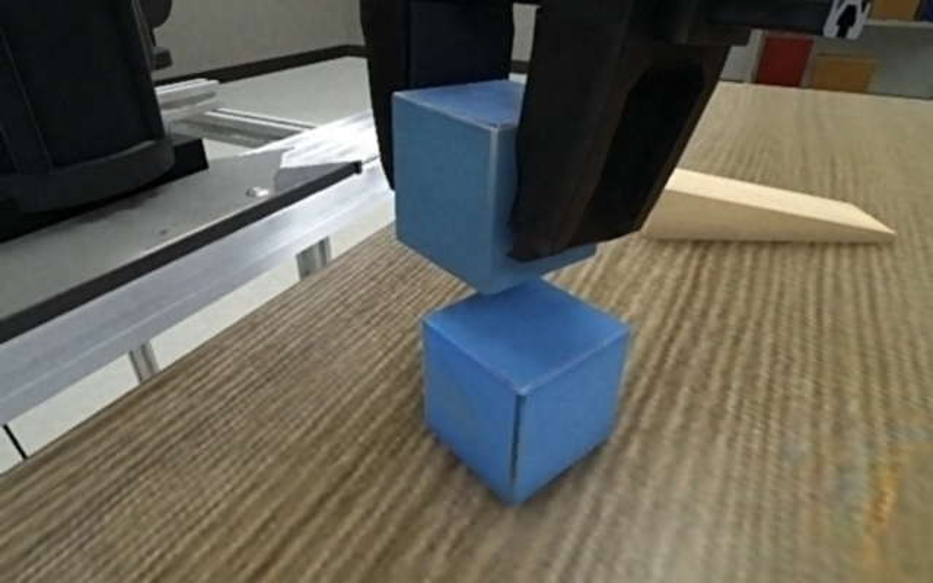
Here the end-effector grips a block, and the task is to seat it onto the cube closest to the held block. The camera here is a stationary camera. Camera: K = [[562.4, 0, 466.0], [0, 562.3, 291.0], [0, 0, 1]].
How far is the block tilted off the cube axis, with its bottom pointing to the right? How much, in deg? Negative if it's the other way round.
-1

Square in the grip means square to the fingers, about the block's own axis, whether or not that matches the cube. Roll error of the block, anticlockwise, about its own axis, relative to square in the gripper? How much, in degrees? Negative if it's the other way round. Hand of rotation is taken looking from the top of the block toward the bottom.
0

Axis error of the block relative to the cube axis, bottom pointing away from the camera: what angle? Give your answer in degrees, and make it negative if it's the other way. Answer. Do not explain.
-1

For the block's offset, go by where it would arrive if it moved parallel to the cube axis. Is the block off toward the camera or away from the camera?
away from the camera

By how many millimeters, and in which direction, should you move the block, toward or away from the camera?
12.2 mm toward the camera

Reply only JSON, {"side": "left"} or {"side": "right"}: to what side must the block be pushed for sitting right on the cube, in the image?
{"side": "right"}

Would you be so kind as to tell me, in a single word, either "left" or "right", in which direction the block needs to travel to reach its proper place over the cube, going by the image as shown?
right

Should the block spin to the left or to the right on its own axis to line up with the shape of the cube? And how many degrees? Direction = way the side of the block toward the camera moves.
0 deg

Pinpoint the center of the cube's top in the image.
(524, 321)

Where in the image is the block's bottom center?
(494, 248)

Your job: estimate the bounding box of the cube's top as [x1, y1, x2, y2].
[415, 268, 635, 394]

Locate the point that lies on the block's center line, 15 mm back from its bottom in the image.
(499, 177)

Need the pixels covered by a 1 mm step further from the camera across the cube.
2.9

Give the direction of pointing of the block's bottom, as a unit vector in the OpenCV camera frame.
[-0.04, 0.86, 0.50]

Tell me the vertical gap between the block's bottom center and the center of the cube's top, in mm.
9.3

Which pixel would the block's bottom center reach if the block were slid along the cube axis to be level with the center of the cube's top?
(492, 287)
